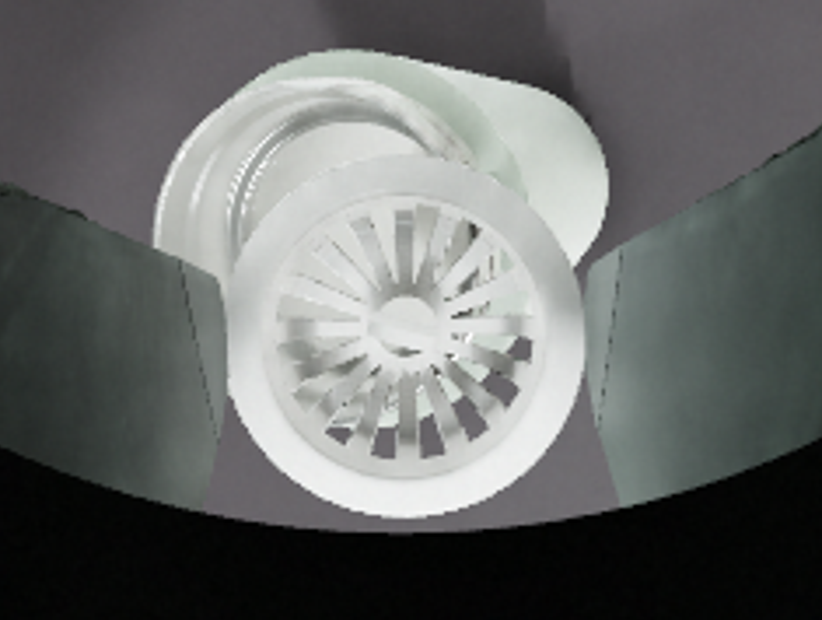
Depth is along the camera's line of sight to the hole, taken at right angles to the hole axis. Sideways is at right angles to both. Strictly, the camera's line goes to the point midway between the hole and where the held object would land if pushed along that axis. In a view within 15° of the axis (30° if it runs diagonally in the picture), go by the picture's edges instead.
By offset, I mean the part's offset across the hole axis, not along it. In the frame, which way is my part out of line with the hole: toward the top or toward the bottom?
bottom
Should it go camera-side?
No.
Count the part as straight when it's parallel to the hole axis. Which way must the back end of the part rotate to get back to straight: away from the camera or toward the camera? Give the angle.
Away from the camera, 16°
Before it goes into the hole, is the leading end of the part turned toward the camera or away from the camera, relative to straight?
away
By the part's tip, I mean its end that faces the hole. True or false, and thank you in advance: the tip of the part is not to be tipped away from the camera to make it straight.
True
